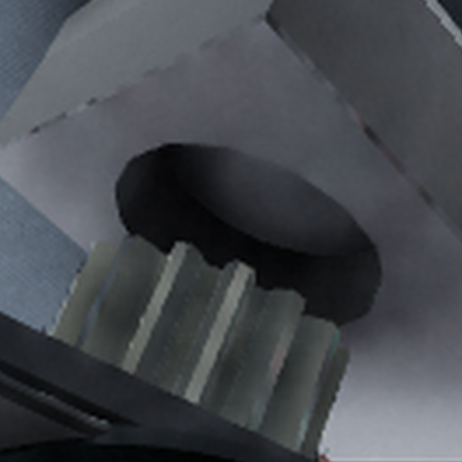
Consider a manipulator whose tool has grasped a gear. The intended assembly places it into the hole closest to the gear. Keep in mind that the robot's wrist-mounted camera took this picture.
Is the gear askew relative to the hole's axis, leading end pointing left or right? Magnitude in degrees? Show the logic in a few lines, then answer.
Leading end at (213, 310)
10 mm back along its center line: (189, 369)
If it were straight, that would be at (187, 364)
The difference has a component of 3.8 px right
At about 6.86 px/mm, that's 3.8 / 6.86 = 0.6 mm
Its back end leans asin(0.6 / 10) = 3° that way, so its leading end points left
=> left, 3°
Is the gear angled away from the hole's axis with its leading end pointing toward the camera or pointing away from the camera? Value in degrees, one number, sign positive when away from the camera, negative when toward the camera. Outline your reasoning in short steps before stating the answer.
If it were straight, the gear would be seen about 62° from end-on
It's seen about 70° from end-on
Its back end leans 70 - 62 = 8° away from the camera, so its leading end points toward the camera
=> -8
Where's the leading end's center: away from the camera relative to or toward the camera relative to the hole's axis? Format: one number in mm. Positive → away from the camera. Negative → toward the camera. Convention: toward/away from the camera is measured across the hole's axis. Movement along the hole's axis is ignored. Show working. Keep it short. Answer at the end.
Leading end at (213, 310), hole at (243, 244)
Gap along the axis ≈ 9.7 mm
Pushed straight in, it lands at (237, 260)
Its miss has a component of 17.2 px away from the camera
Scale that way ≈ 3.41 px/mm
Offset = 17.2 / 3.41 = 5.0 mm
=> 5.0
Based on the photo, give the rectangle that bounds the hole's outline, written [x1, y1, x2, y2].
[115, 143, 382, 328]
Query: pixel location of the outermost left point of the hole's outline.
(115, 182)
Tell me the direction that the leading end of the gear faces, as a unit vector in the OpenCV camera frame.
[0.38, -0.85, 0.35]
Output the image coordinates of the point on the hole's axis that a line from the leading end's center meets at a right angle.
(219, 295)
